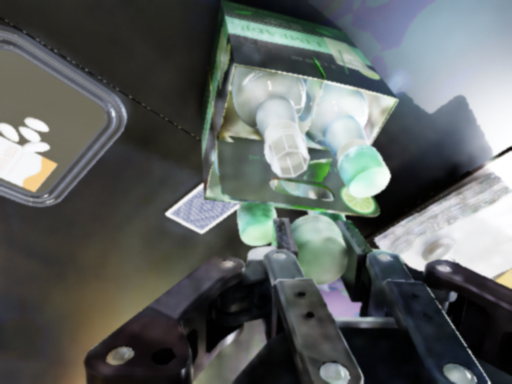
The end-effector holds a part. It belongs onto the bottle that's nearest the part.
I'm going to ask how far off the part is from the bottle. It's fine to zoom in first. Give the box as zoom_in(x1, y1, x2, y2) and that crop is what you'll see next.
zoom_in(180, 80, 370, 270)
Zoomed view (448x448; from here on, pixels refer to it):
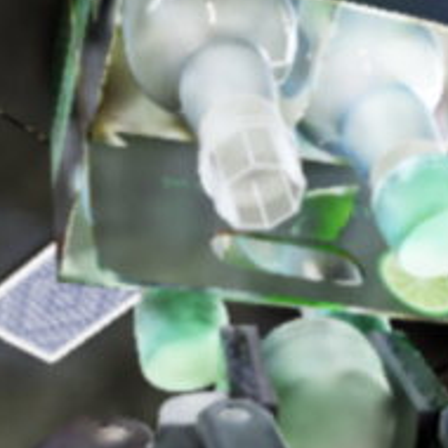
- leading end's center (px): (312, 370)
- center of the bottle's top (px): (261, 197)
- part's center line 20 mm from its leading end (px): (330, 430)
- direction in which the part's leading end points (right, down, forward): [-0.01, -0.42, 0.91]
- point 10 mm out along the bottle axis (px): (270, 228)
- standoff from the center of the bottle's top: 41 mm
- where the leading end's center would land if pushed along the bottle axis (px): (268, 231)
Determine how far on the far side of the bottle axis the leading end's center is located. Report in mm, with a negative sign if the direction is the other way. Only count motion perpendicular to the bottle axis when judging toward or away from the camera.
11
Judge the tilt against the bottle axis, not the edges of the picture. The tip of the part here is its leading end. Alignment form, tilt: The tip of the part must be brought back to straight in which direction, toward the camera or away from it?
The tip must be brought back 21.9° toward the camera.
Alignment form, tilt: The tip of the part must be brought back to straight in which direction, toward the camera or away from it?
The tip must be brought back 21.9° toward the camera.
